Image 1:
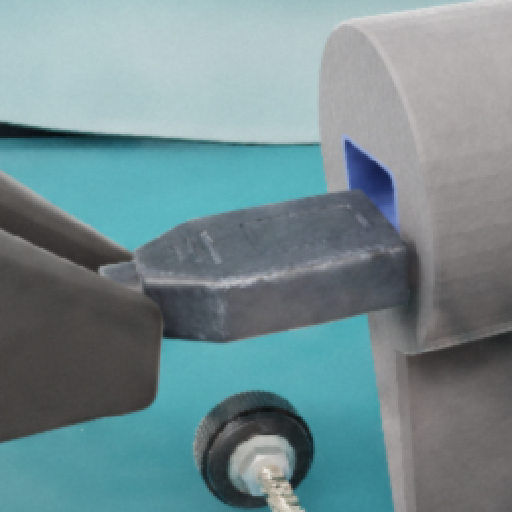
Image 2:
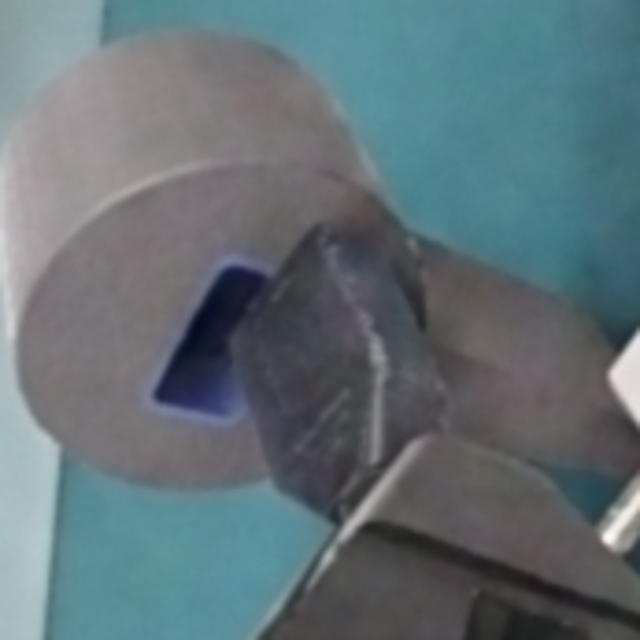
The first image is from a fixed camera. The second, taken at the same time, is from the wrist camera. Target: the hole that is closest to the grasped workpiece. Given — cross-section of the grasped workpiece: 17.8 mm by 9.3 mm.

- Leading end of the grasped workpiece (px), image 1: x=386, y=244
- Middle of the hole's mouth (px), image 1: x=370, y=192
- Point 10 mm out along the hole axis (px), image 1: x=297, y=207
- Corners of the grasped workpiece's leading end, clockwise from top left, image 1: x=361, y=183, x=411, y=243, x=412, y=309, x=363, y=245
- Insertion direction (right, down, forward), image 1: [0.92, -0.23, 0.32]
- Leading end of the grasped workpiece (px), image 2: x=303, y=295
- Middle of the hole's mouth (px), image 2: x=229, y=345
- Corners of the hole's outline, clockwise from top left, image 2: x=224, y=261, x=314, y=288, x=234, y=421, x=147, y=400
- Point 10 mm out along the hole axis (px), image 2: x=249, y=407
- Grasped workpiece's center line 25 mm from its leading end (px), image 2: x=367, y=458
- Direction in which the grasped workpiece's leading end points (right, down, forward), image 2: [-0.26, -0.66, 0.71]
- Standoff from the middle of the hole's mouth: 1.5 mm
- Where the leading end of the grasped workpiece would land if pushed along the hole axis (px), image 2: x=299, y=286
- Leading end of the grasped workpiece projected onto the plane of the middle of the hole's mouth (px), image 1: x=397, y=242

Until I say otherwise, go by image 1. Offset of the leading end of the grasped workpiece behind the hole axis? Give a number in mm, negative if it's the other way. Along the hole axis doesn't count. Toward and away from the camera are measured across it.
-7.2

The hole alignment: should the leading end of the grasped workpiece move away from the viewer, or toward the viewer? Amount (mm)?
Away, 7.2 mm

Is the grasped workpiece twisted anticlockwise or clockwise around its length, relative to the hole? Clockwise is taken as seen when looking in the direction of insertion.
Clockwise

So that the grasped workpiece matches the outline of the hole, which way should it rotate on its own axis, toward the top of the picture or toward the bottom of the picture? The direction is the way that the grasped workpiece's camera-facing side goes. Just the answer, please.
Up

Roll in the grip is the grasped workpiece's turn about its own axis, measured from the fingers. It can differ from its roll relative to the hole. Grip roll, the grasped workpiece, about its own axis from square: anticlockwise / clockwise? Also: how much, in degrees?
Clockwise, 11°

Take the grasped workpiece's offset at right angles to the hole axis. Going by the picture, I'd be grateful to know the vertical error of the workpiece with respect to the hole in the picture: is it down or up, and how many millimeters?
Down, 6.9 mm

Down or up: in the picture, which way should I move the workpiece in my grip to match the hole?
up
